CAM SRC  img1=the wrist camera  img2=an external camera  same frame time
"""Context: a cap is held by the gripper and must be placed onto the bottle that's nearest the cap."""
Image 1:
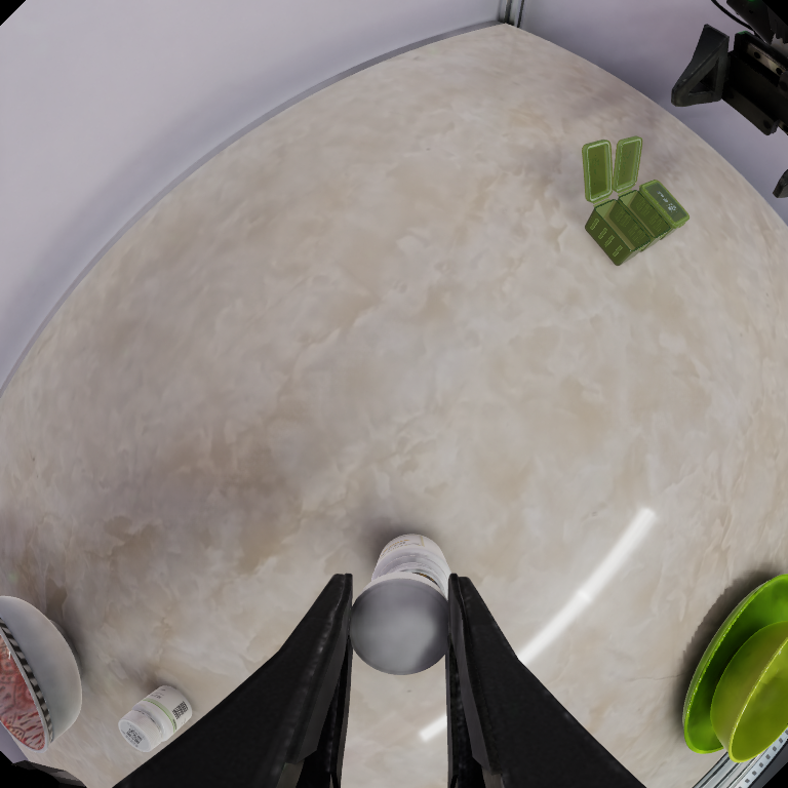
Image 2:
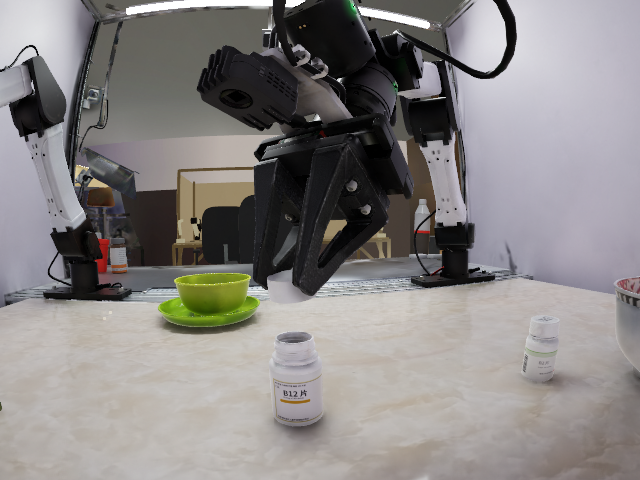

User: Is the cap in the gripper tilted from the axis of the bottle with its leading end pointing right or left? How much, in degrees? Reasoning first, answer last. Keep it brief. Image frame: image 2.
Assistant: Leading end at (293, 295)
10 mm back along its center line: (291, 279)
If it were straight, that would be at (292, 278)
The difference has a component of 1.4 px left
At about 1.71 px/mm, that's 1.4 / 1.71 = 0.8 mm
Its rear end leans asin(0.8 / 10) = 5° that way, so its leading end points right
Answer: 5° right

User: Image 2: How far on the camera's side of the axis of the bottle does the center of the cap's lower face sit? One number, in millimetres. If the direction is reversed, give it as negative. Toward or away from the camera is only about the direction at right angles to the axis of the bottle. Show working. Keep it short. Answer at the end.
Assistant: Image 2: leading end at (293, 295), bottle at (294, 336)
Image 1: leading end at (401, 617), bottle at (412, 599)
Let g be the gap along the axis, d the offset away from image 2's camera, and s the offset to the right in image 2
s ≈ 0.5 mm
In image 2 it looks 24.3 mm out along the axis: 0.94 g + 0.33 d = 24.3
In image 1 it looks 5.4 mm out along the axis: 0.32 g + 0.76 d + 0.57 s = 5.4
Solving: g = 27.6 mm, d = -4.9 mm
Answer: 4.9

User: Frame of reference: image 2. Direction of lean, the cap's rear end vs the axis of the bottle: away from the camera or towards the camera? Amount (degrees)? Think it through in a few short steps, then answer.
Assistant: If it were straight, the cap would be seen about 78° from end-on
It's seen about 73° from end-on
Its rear end leans 78 - 73 = 5° towards the camera, so its leading end points away from the camera
Answer: 5° towards

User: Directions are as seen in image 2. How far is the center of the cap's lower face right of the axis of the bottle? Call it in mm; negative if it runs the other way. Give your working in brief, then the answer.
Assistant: Leading end at (293, 295), bottle at (294, 336)
Gap along the axis ≈ 27.4 mm
Pushed straight on, it lands at (295, 339)
Its miss has a component of 0.8 px right
Scale that way ≈ 1.63 px/mm
Offset = 0.8 / 1.63 = 0.5 mm
Answer: 0.5

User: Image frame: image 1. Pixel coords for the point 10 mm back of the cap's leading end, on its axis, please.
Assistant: (401, 626)

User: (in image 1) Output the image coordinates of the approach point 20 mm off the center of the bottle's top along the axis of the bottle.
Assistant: (413, 619)

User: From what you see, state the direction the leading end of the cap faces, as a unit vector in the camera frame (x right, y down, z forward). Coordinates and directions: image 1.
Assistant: [0.03, 0.34, 0.94]

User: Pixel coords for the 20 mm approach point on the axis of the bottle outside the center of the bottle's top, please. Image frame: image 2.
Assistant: (293, 305)

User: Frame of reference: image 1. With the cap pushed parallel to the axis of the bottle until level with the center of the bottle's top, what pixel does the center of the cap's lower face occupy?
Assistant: (403, 591)
